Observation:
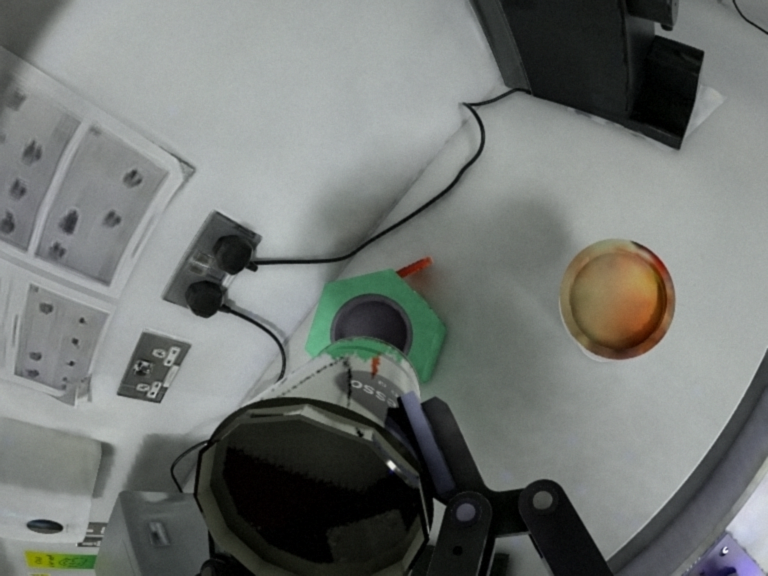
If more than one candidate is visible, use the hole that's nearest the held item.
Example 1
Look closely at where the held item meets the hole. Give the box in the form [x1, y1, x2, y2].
[200, 166, 610, 576]
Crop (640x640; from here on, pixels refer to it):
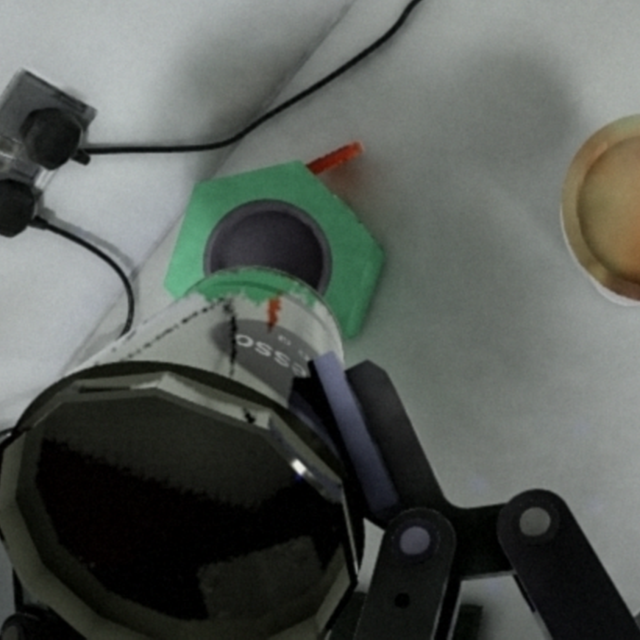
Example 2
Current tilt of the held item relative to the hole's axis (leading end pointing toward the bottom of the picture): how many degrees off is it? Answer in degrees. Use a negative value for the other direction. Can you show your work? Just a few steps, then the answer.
Leading end at (252, 355)
50 mm back along its center line: (232, 400)
If it were straight, that would be at (237, 386)
The difference has a component of 15.1 px toward the bottom of the picture
At about 3.01 px/mm, that's 15.1 / 3.01 = 5.0 mm
Its tail end leans asin(5.0 / 50) = 6° that way, so its leading end points toward the top of the picture
Answer: -6
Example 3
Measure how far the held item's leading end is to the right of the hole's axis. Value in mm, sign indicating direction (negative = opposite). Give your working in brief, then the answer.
Leading end at (252, 355), hole at (267, 263)
Gap along the axis ≈ 145.5 mm
Pushed straight in, it lands at (272, 313)
Its miss has a component of 5.6 px to the right
Scale that way ≈ 1.48 px/mm
Offset = 5.6 / 1.48 = 3.8 mm
Answer: +3.8
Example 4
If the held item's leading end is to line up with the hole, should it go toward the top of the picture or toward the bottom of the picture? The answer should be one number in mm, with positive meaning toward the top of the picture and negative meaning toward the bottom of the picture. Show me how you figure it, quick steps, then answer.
Leading end at (252, 355), hole at (267, 263)
Gap along the axis ≈ 145.5 mm
Pushed straight in, it lands at (272, 313)
Its miss has a component of 50.1 px toward the bottom of the picture
Scale that way ≈ 1.47 px/mm
Offset = 50.1 / 1.47 = 34.1 mm
Answer: +34.1
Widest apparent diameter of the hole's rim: 115 px
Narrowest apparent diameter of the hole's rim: 114 px
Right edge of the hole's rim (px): (325, 263)
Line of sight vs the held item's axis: 19°
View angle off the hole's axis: 4°
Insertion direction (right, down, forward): [0.03, 0.11, 0.99]
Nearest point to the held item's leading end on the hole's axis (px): (242, 272)
